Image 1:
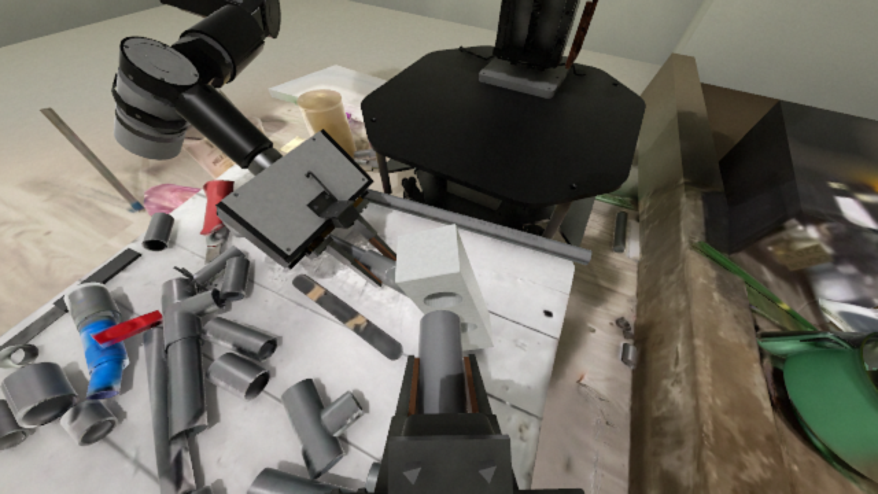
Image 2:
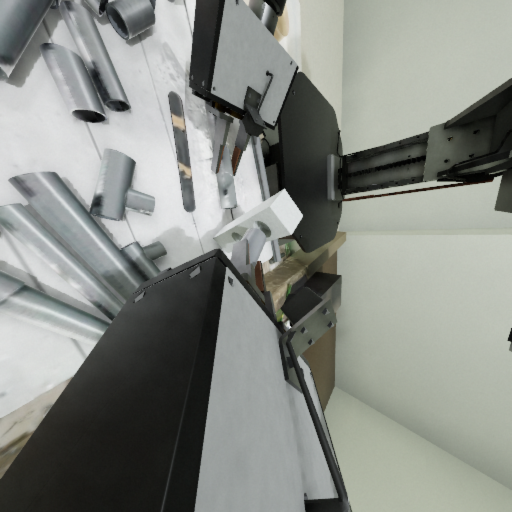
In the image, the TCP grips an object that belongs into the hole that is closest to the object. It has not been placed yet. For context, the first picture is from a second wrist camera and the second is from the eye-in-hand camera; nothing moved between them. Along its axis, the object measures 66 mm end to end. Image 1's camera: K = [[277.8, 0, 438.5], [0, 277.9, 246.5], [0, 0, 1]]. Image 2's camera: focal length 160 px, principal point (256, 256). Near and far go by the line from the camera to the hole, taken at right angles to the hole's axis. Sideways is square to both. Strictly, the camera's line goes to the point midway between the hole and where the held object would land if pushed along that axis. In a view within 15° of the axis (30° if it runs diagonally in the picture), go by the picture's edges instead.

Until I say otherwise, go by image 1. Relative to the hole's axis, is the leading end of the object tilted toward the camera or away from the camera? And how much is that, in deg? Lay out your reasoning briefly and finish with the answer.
If it were straight, the object would be seen about 70° from end-on
It's seen about 54° from end-on
Its tail end leans 70 - 54 = 16° toward the camera, so its leading end points away from the camera
Final answer: 16° away

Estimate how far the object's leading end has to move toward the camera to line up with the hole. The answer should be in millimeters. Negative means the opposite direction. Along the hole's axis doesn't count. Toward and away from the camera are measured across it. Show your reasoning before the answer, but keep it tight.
Image 1: leading end at (440, 322), hole at (443, 300)
Image 2: leading end at (256, 236), hole at (262, 229)
Let g be the gap along the axis, d the offset away from image 1's camera, and s the offset to the right in image 1
s ≈ -2.7 mm
In image 1 it looks 14.7 mm out along the axis: 0.91 g + 0.42 d = 14.7
In image 2 it looks -0.5 mm across the axis (right is positive): -0.56 d + 0.83 s = -0.5
Solving: g = 17.6 mm, d = -3.1 mm
Final answer: -3.1

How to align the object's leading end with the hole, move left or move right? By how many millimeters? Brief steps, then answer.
Leading end at (440, 322), hole at (443, 300)
Gap along the axis ≈ 17.6 mm
Pushed straight in, it lands at (439, 298)
Its miss has a component of 3.7 px left
Scale that way ≈ 1.36 px/mm
Offset = 3.7 / 1.36 = 2.7 mm
Final answer: 2.7 mm right
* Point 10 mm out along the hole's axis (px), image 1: (443, 313)
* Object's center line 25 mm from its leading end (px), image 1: (441, 355)
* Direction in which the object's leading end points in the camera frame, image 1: [-0.02, -0.63, 0.78]
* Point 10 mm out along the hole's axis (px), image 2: (258, 234)
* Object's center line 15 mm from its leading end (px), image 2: (252, 244)
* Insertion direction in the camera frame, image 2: [0.51, -0.72, 0.47]
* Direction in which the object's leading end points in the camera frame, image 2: [0.30, -0.71, 0.64]
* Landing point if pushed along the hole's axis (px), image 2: (262, 227)
